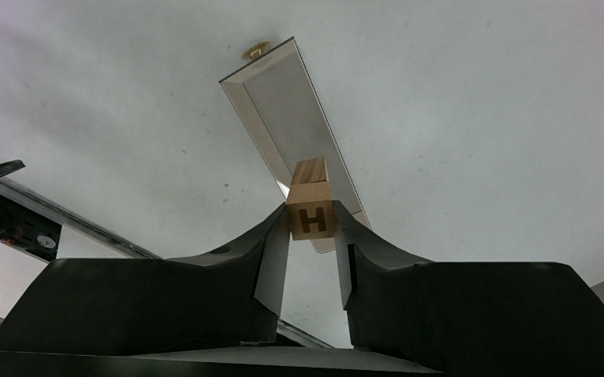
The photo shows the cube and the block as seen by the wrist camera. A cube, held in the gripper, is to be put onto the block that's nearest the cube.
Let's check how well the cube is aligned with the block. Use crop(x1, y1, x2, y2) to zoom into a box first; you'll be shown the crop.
crop(260, 140, 360, 240)
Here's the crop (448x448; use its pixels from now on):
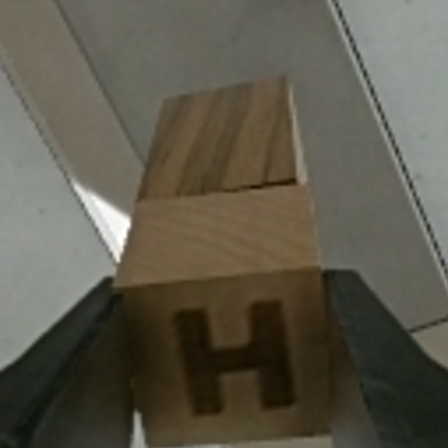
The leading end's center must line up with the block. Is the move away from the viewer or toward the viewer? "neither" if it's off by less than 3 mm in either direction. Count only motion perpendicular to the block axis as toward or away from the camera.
neither
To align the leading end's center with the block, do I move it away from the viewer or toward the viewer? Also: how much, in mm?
Away, 1.6 mm
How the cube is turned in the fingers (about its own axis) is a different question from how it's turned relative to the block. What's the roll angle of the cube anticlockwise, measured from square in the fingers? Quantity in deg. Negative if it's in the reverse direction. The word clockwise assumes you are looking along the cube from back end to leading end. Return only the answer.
6
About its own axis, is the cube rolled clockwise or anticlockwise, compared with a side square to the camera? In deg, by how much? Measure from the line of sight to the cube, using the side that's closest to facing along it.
Anticlockwise, 10 deg
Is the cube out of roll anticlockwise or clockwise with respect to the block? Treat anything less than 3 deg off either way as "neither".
Clockwise
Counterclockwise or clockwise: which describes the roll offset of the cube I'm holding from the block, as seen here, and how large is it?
Clockwise, 4°.
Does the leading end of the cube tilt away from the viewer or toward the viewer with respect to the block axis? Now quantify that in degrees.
Away, 1 deg
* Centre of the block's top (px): [231, 264]
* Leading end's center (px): [232, 268]
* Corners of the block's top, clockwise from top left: [131, 206], [298, 176], [326, 320], [170, 343]
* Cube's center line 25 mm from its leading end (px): [229, 347]
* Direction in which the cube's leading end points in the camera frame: [0.06, -0.43, 0.90]
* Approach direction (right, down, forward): [0.07, -0.44, 0.89]
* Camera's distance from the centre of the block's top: 16.7 cm
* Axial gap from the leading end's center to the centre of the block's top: 4.2 mm
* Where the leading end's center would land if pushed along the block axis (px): [233, 256]
